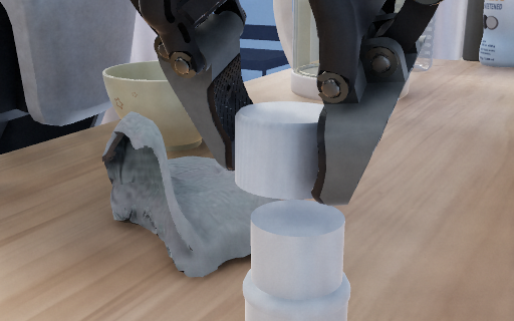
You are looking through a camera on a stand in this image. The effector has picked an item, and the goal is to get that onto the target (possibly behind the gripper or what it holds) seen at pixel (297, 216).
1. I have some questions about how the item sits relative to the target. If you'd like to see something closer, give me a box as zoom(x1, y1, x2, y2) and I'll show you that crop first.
zoom(200, 80, 380, 260)
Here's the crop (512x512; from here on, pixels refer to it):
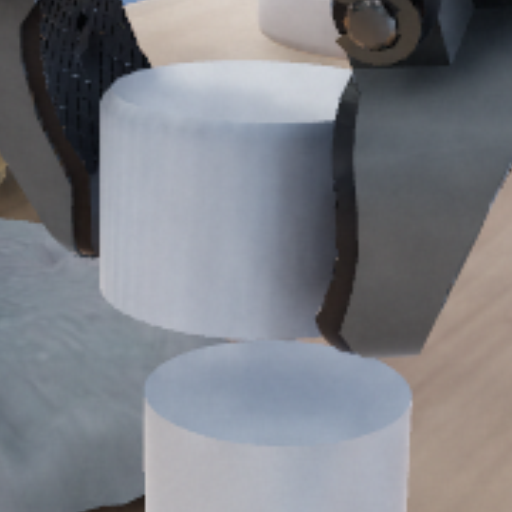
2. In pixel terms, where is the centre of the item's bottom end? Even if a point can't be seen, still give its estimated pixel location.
(252, 286)
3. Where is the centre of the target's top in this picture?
(277, 389)
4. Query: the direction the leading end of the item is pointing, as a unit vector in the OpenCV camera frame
[-0.01, 0.96, 0.29]
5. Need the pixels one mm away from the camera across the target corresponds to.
3.3
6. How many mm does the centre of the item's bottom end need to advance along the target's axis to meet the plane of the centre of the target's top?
11.8 mm
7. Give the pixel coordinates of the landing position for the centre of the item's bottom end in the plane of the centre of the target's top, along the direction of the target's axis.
(251, 378)
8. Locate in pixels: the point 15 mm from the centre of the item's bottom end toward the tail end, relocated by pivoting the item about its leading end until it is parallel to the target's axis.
(254, 165)
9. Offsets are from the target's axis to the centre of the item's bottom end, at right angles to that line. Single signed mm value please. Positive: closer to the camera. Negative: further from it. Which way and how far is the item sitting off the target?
-3.1
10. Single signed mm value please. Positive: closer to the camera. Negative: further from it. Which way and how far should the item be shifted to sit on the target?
3.1
